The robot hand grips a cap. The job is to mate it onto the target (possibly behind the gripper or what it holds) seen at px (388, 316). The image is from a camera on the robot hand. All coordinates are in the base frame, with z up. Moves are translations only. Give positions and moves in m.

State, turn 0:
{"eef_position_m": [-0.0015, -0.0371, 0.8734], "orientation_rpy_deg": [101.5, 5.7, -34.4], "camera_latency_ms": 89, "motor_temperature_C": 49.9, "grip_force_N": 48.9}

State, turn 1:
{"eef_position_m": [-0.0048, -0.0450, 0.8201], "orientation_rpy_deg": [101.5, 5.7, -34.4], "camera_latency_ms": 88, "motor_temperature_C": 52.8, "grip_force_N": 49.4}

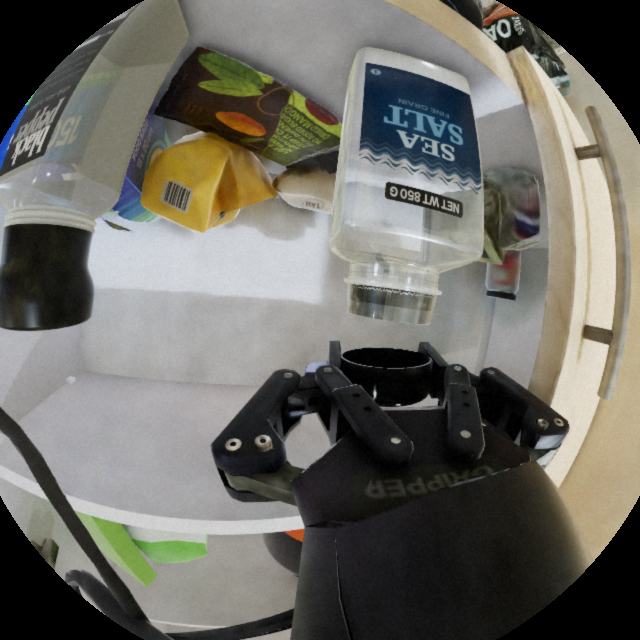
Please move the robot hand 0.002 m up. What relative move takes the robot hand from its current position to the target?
[0.0000, 0.0000, 0.0020]
